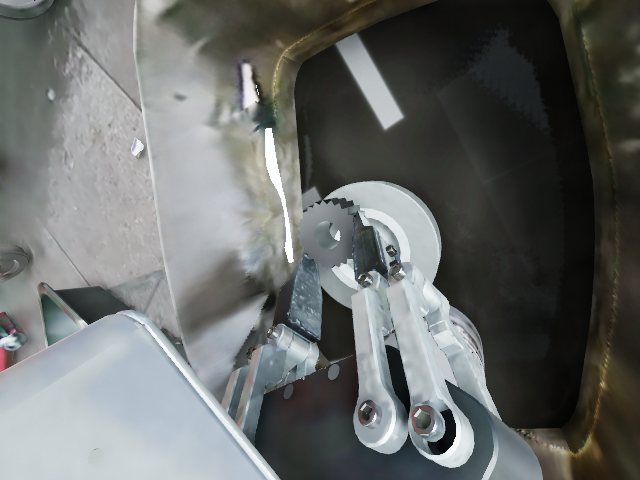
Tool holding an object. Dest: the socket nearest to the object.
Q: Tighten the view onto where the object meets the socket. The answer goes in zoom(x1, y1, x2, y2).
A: zoom(250, 120, 450, 320)
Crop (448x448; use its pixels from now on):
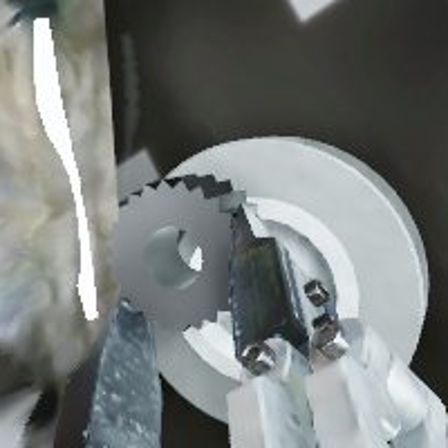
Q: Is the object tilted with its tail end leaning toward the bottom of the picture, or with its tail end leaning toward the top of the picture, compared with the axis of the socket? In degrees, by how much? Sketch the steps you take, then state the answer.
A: Leading end at (203, 243)
20 mm back along its center line: (173, 257)
If it were straight, that would be at (172, 258)
The difference has a component of 1.2 px toward the top of the picture
At about 3.86 px/mm, that's 1.2 / 3.86 = 0.3 mm
Its tail end leans asin(0.3 / 20) = 1° that way, so its leading end points toward the bottom of the picture
Answer: 1° up
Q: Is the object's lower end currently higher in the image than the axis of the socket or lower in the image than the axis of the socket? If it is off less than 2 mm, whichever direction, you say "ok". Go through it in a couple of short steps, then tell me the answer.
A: Leading end at (203, 243), socket at (257, 295)
Gap along the axis ≈ 2.5 mm
Pushed straight in, it lands at (206, 242)
Its miss has a component of 46.7 px toward the top of the picture
Scale that way ≈ 3.45 px/mm
Offset = 46.7 / 3.45 = 13.5 mm
Answer: Higher
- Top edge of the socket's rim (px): (261, 217)
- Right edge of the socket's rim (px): (337, 305)
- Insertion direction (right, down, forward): [0.45, -0.23, 0.87]
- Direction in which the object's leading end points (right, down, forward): [0.44, -0.21, 0.87]
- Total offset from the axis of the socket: 20.7 mm
